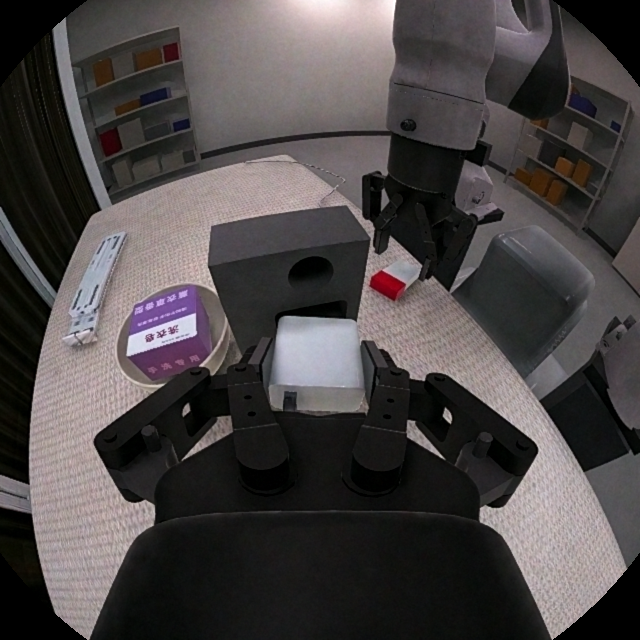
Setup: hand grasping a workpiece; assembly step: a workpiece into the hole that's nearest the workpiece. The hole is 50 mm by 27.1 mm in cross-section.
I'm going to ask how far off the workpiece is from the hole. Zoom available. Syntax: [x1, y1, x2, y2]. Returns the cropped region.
[190, 260, 390, 460]
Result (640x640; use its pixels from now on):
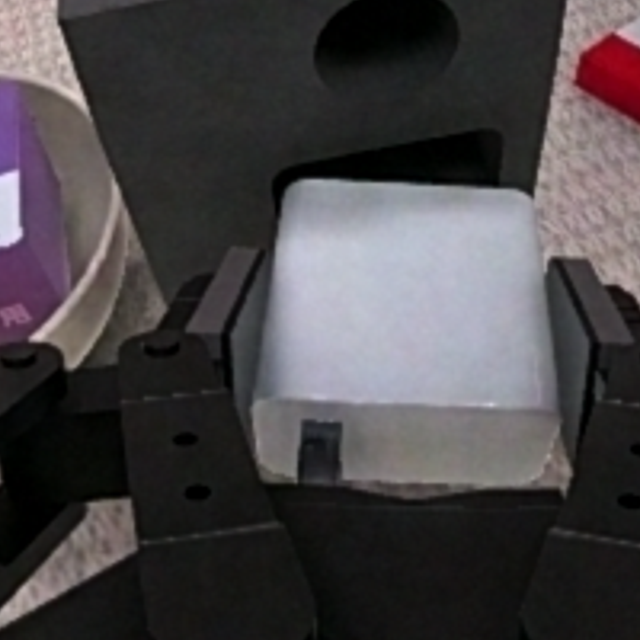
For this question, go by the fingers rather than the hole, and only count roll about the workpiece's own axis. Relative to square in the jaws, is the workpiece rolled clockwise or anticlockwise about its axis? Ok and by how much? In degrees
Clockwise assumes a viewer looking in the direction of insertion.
1.8° clockwise
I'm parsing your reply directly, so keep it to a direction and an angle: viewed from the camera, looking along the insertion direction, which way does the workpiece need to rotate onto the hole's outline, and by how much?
counterclockwise 4.3°
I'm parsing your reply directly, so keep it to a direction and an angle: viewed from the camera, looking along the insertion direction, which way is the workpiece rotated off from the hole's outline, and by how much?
clockwise 4.3°
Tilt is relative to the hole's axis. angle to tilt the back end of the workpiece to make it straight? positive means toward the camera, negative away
-10.7°
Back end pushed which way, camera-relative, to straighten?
Away from the camera.
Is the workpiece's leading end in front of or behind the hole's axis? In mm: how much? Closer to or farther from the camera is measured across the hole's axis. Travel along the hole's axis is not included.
4.7 mm in front
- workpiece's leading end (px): (407, 230)
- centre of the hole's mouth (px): (390, 188)
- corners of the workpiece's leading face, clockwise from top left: (282, 175), (539, 189), (519, 278), (287, 267)
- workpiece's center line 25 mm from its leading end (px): (406, 330)
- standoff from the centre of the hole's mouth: 15.1 mm
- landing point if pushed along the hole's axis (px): (389, 174)
